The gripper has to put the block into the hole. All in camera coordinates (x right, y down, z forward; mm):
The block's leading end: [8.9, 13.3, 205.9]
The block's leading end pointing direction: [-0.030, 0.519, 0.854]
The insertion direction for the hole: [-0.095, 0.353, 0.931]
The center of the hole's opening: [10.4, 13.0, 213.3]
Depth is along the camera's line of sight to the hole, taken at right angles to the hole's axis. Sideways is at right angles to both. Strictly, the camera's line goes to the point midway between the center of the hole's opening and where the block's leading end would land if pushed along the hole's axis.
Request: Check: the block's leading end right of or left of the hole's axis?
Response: Left
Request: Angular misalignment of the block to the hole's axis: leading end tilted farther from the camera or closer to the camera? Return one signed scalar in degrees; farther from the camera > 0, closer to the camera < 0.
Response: -8
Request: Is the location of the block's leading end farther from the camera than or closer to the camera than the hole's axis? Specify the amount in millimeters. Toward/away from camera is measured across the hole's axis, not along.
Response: Closer, 3.5 mm
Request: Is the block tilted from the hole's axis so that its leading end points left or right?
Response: Right
